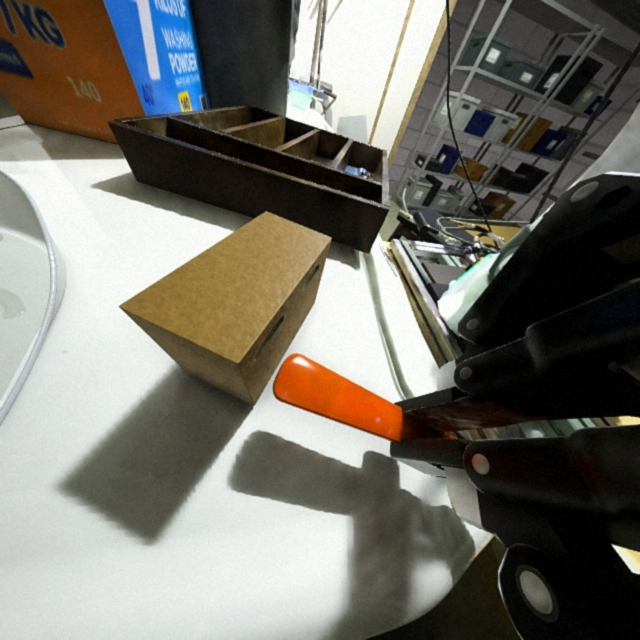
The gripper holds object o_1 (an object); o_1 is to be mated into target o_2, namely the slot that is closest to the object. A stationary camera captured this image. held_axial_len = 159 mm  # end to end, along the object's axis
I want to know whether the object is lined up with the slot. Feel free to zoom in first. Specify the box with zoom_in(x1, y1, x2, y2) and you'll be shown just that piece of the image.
zoom_in(150, 220, 430, 500)
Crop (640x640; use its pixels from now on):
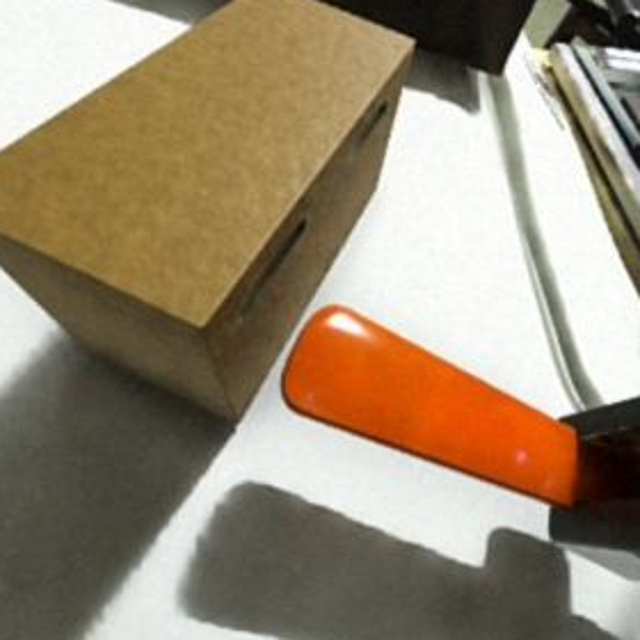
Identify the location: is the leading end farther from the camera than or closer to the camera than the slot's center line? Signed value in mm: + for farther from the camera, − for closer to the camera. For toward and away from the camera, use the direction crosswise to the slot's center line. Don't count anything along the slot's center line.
9
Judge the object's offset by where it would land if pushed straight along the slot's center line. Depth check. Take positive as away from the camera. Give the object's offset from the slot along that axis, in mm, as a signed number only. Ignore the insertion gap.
+9
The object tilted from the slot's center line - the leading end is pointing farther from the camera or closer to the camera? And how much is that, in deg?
closer, 7.6 degrees
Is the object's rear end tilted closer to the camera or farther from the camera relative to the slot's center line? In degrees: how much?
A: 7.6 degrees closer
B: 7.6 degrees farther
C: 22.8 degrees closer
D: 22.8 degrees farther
B
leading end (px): [294, 342]
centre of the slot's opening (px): [274, 265]
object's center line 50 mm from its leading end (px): [519, 447]
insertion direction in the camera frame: [-0.91, -0.40, 0.08]
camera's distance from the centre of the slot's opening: 8.1 cm
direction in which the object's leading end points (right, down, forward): [-0.90, -0.44, -0.05]
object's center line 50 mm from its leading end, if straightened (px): [533, 455]
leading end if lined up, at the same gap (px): [314, 283]
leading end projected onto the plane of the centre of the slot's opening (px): [257, 324]
